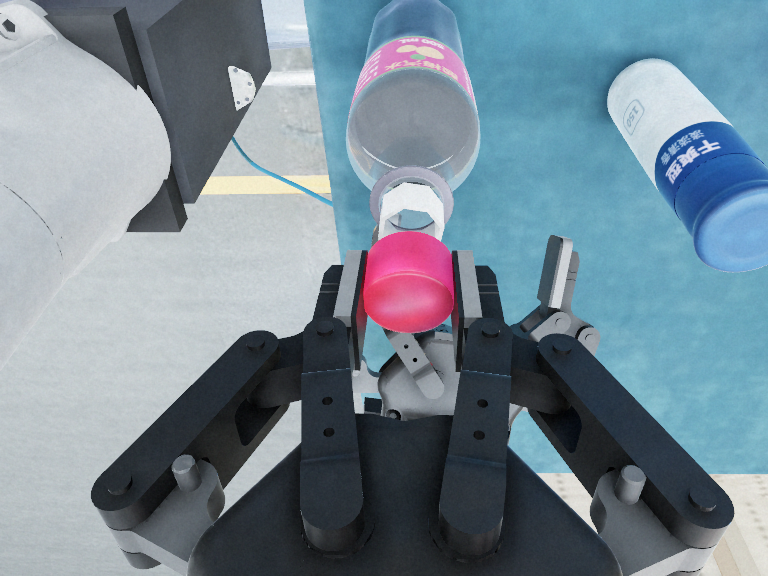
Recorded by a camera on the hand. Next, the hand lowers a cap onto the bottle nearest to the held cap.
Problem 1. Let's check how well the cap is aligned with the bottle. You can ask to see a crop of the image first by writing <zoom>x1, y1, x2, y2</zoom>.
<zoom>340, 200, 500, 360</zoom>
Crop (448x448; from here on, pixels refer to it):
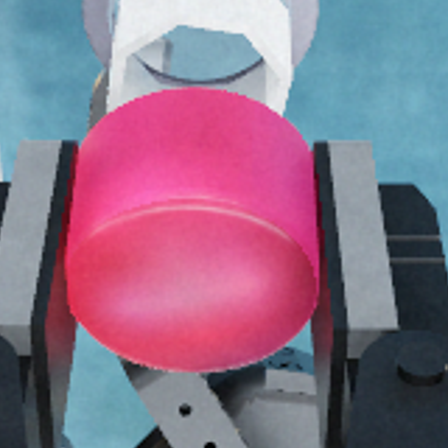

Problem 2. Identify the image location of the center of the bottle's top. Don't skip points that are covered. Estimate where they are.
(198, 94)

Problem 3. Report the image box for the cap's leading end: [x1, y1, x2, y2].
[74, 88, 316, 267]

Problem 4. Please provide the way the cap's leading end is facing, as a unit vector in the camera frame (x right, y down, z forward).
[0.06, -0.70, 0.71]

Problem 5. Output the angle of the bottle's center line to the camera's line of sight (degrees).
34

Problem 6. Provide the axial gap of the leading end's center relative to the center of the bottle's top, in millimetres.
15.9

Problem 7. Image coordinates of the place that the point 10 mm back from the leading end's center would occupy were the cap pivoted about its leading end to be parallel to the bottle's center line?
(194, 233)

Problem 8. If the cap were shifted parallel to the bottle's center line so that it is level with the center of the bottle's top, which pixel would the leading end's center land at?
(196, 108)

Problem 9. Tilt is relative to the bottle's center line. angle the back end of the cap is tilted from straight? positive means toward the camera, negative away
-5°

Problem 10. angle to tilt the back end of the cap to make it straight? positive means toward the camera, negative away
+5°

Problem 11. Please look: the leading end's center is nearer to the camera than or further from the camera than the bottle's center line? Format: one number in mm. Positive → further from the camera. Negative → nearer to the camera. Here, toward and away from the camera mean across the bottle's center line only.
2.3
